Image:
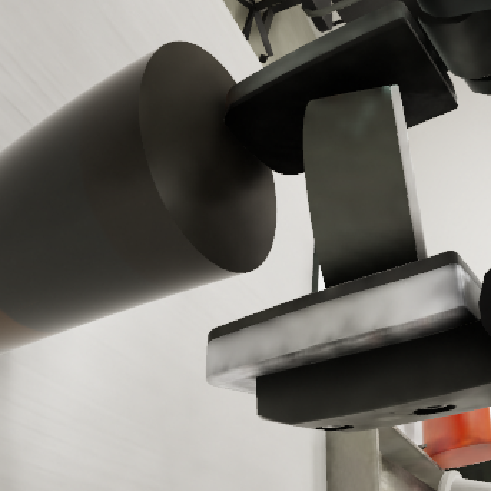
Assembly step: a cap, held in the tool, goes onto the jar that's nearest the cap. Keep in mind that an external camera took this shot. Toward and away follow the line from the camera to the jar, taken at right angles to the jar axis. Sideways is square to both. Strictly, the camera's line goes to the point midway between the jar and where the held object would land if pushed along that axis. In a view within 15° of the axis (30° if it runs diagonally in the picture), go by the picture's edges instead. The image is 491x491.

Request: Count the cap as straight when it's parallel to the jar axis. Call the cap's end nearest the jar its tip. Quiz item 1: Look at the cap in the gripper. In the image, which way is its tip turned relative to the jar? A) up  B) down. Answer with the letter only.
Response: A
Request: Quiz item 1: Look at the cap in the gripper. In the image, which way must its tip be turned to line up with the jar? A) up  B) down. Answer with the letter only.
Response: B
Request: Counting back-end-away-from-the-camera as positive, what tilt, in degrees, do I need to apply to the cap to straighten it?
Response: -8 degrees
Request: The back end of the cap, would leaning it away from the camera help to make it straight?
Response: No
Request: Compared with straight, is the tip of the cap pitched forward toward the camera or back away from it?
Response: The tip is pitched forward toward the camera.
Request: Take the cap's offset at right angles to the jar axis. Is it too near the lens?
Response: No
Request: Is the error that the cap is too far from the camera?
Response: Yes
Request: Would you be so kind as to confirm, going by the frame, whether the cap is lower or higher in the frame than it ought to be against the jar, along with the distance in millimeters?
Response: Lower, 17 mm
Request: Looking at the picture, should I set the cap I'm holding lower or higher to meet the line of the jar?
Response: higher
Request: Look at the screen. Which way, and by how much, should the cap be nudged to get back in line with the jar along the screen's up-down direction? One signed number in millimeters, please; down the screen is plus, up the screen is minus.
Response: -17 mm
